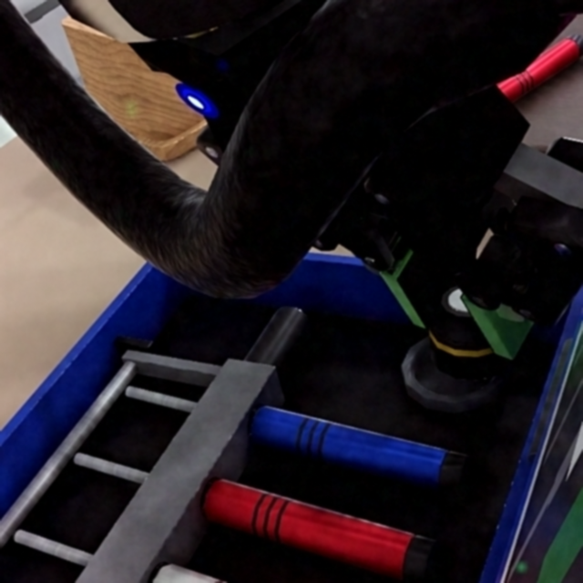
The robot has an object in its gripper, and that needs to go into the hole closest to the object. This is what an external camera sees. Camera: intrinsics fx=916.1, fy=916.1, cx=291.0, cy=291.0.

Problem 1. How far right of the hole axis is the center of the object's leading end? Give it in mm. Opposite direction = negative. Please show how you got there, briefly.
Bottom at (471, 356), hole at (454, 363)
Gap along the axis ≈ 5.4 mm
Pushed straight in, it lands at (473, 367)
Its miss has a component of 17.8 px right
Scale that way ≈ 2.8 px/mm
Offset = 17.8 / 2.8 = 6.4 mm
Answer: 6.4

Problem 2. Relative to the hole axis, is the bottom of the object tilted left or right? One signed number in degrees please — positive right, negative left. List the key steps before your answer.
Bottom at (471, 356)
10 mm back along its center line: (471, 333)
If it were straight, that would be at (469, 335)
The difference has a component of 2.0 px right
At about 2.89 px/mm, that's 2.0 / 2.89 = 0.7 mm
Its top leans asin(0.7 / 10) = 4° that way, so its bottom points left
Answer: -4

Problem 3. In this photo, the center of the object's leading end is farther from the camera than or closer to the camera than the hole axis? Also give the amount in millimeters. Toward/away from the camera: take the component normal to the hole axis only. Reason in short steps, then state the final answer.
Bottom at (471, 356), hole at (454, 363)
Gap along the axis ≈ 5.4 mm
Pushed straight in, it lands at (473, 367)
Its miss has a component of 5.4 px closer to the camera
Scale that way ≈ 1.9 px/mm
Offset = 5.4 / 1.9 = 2.8 mm
Answer: 2.8 mm closer

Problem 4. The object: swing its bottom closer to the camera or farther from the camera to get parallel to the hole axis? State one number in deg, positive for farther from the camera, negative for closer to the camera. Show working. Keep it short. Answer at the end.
Bottom at (471, 356)
10 mm back along its center line: (471, 333)
If it were straight, that would be at (469, 335)
The difference has a component of 1.4 px farther from the camera
At about 1.89 px/mm, that's 1.4 / 1.89 = 0.7 mm
Its top leans asin(0.7 / 10) = 4° that way, so its bottom points closer to the camera
Answer: 4

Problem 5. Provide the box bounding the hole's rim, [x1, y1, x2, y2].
[411, 334, 498, 394]

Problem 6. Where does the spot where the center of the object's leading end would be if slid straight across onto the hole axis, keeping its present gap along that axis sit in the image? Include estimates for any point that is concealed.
(453, 352)
